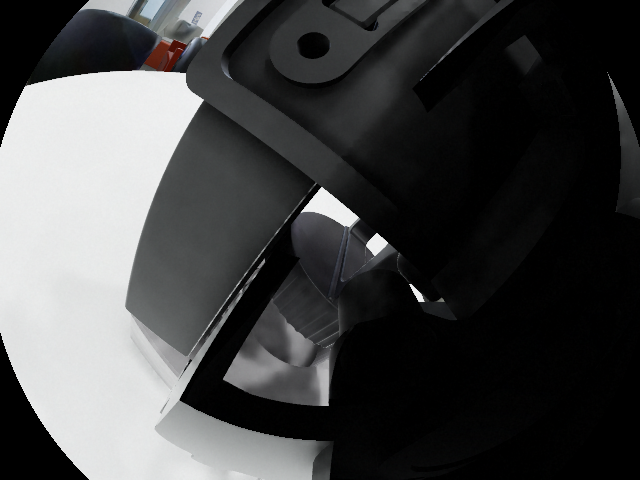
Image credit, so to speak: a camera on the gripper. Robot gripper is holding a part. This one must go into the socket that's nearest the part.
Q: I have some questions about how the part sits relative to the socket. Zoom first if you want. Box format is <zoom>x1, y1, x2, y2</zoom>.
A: <zoom>180, 160, 430, 410</zoom>
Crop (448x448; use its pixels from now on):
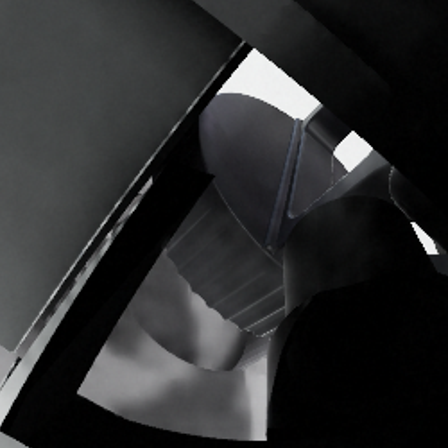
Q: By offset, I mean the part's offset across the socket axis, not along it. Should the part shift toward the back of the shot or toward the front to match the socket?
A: Toward the back
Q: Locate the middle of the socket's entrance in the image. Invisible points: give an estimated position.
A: (204,272)
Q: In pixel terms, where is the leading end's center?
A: (253,232)
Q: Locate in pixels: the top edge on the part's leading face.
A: (180,143)
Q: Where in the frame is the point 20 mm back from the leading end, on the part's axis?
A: (301,191)
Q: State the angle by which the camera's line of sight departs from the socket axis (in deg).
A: 47
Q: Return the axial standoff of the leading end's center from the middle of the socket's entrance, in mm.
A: 34.8
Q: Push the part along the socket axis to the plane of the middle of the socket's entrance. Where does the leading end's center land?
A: (187,285)
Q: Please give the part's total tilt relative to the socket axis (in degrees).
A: 1
